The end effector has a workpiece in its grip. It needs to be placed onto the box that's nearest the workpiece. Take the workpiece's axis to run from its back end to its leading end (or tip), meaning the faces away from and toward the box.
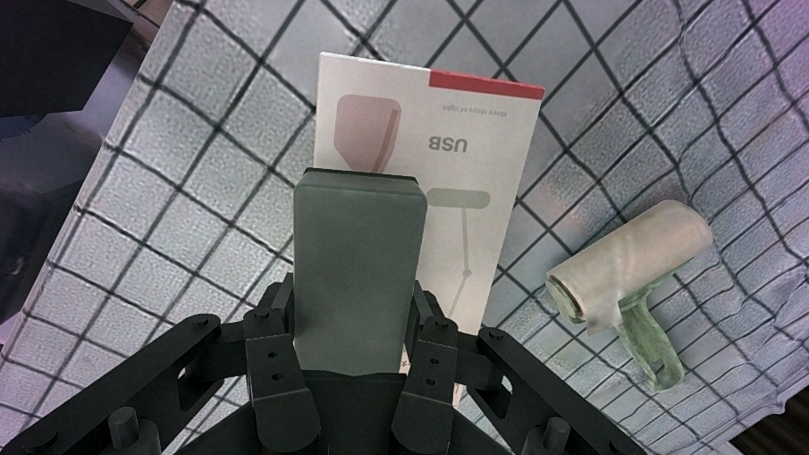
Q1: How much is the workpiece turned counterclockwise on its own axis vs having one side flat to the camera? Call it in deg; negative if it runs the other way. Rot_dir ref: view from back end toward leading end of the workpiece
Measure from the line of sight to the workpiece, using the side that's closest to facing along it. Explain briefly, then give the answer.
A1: Across its leading end, its midline runs from x=303, y=280 to x=400, y=286
Square to the camera, that would run from x=303, y=282 to x=400, y=284
So it's rolled about 3° clockwise
So: -3

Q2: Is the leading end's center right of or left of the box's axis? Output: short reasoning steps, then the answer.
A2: Leading end at x=352, y=283, box at x=404, y=284
Gap along the axis ≈ 8.6 mm
Pushed straight on, it lands at x=351, y=275
Its miss has a component of 48.6 px left
Scale that way ≈ 1.91 px/mm
Offset = 48.6 / 1.91 = 25.4 mm
So: Left

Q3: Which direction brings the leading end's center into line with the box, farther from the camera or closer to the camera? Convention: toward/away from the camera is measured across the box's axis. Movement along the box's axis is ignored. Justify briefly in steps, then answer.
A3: Leading end at x=352, y=283, box at x=404, y=284
Gap along the axis ≈ 8.6 mm
Pushed straight on, it lands at x=351, y=275
Its miss has a component of 22.7 px closer to the camera
Scale that way ≈ 1.65 px/mm
Offset = 22.7 / 1.65 = 13.8 mm
So: Farther

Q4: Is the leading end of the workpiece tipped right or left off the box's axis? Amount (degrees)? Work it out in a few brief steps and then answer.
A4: Leading end at x=352, y=283
30 mm back along its center line: x=351, y=320
If it were straight, that would be at x=357, y=319
The difference has a component of 5.9 px left
At about 2.41 px/mm, that's 5.9 / 2.41 = 2.4 mm
Its back end leans asin(2.4 / 30) = 5° that way, so its leading end points right
So: 5° right

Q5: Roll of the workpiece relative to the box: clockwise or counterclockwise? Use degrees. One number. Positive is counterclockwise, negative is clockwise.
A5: 0

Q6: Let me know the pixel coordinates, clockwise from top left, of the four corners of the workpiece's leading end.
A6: x=304, y=166, x=416, y=176, x=387, y=369, x=303, y=365

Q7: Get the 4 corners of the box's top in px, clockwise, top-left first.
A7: x=313, y=51, x=548, y=82, x=456, y=417, x=305, y=423

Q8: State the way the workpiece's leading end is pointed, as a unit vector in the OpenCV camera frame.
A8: [-0.05, -0.45, 0.89]

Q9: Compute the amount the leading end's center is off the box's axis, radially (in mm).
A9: 28.9
